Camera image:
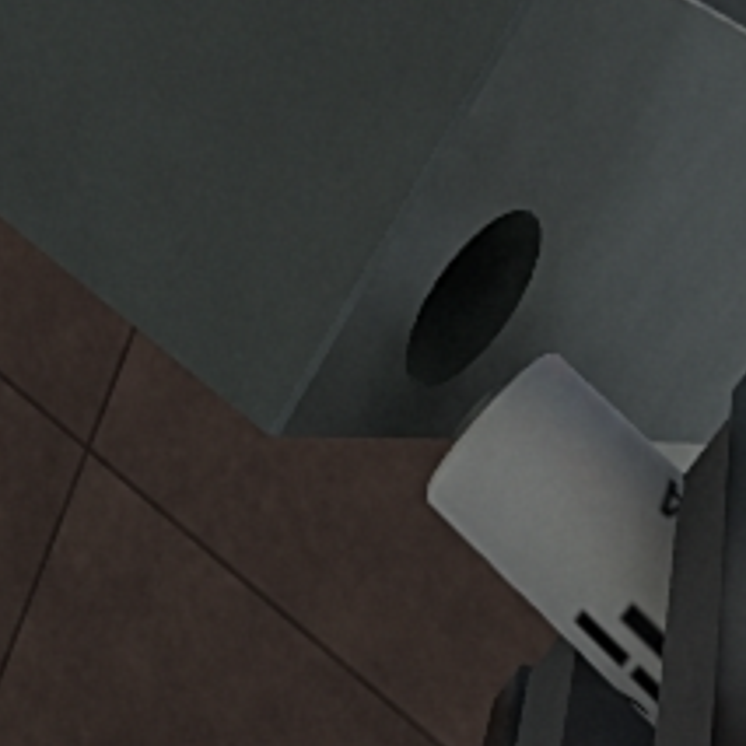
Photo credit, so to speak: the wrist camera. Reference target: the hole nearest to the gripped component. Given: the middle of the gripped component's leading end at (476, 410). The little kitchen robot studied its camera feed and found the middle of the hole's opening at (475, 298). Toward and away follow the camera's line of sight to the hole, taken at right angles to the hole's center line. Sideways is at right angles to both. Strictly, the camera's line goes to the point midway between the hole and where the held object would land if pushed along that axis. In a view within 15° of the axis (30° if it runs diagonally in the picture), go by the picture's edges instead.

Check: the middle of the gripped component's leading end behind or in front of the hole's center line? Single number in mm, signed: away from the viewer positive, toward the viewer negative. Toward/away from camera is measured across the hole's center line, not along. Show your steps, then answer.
Leading end at (476, 410), hole at (475, 298)
Gap along the axis ≈ 3.6 mm
Pushed straight in, it lands at (441, 383)
Its miss has a component of 20.8 px away from the viewer
Scale that way ≈ 5.32 px/mm
Offset = 20.8 / 5.32 = 3.9 mm
=> 3.9
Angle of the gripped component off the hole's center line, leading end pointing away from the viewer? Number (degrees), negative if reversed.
-14
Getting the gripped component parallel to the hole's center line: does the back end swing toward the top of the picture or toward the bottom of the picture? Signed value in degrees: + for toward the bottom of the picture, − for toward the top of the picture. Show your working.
Leading end at (476, 410)
10 mm back along its center line: (575, 506)
If it were straight, that would be at (580, 488)
The difference has a component of 17.4 px toward the bottom of the picture
At about 14.31 px/mm, that's 17.4 / 14.31 = 1.2 mm
Its back end leans asin(1.2 / 10) = 7° that way, so its leading end points toward the top of the picture
=> -7
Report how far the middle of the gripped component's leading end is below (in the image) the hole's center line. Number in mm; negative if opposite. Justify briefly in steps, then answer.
Leading end at (476, 410), hole at (475, 298)
Gap along the axis ≈ 3.6 mm
Pushed straight in, it lands at (441, 383)
Its miss has a component of 88.5 px toward the bottom of the picture
Scale that way ≈ 13.79 px/mm
Offset = 88.5 / 13.79 = 6.4 mm
=> 6.4
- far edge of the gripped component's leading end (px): (489, 414)
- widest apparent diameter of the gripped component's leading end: 186 px
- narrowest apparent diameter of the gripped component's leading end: 26 px
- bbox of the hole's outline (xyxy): [405, 209, 541, 387]
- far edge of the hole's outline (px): (506, 323)
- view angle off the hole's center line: 66°
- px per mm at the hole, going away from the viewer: 5.4
